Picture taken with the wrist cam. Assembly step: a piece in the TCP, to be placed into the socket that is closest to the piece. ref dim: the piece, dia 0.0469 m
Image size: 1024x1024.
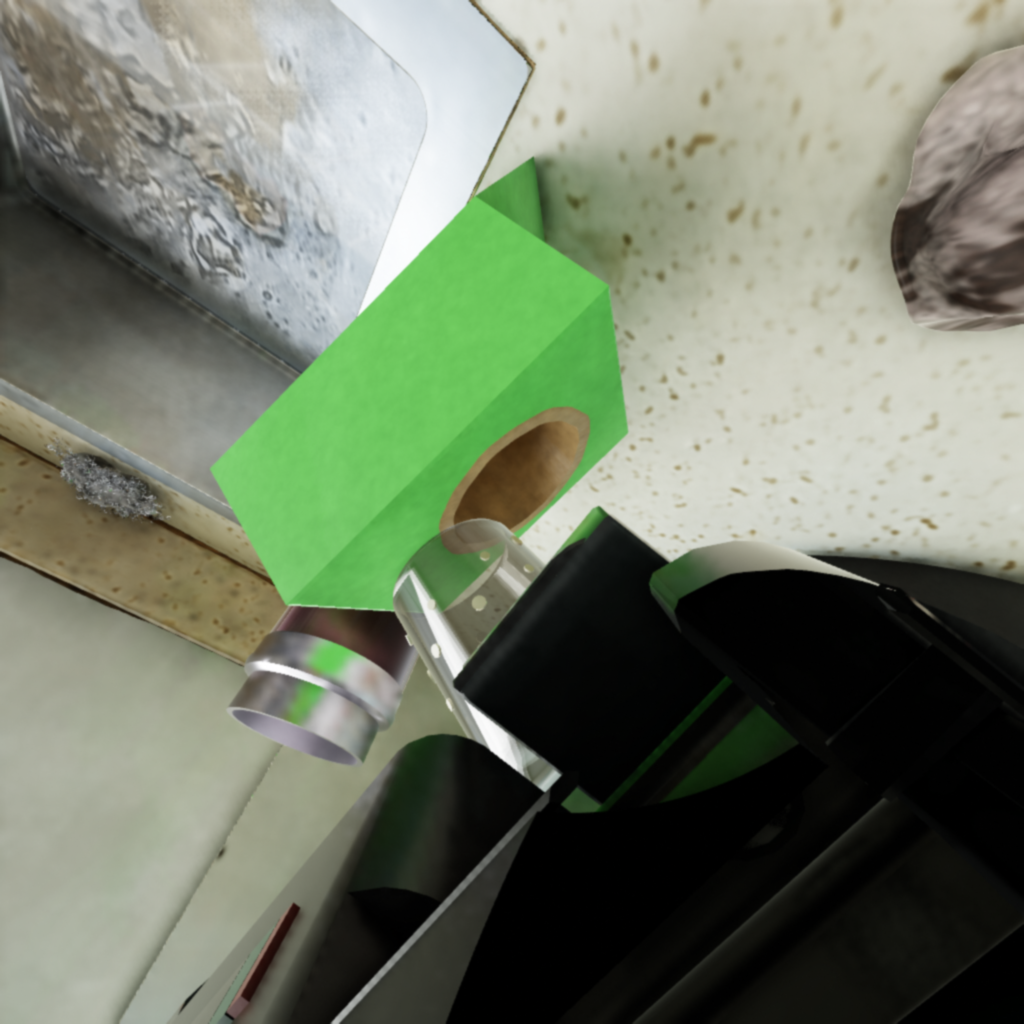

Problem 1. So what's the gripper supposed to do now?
Swing the piece's back end 9.6° away from the camera, pivoting on its leading end. Move the piece 3.30 cm right and 0.56 cm toward the camera. Then guide it straight in.
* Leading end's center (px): [453, 570]
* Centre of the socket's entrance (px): [519, 486]
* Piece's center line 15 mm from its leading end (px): [480, 603]
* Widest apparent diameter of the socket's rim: 161 px
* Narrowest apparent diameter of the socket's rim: 68 px
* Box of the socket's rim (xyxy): [454, 421, 578, 543]
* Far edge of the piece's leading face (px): [478, 589]
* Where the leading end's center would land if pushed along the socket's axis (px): [445, 560]
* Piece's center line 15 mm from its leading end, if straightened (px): [481, 606]
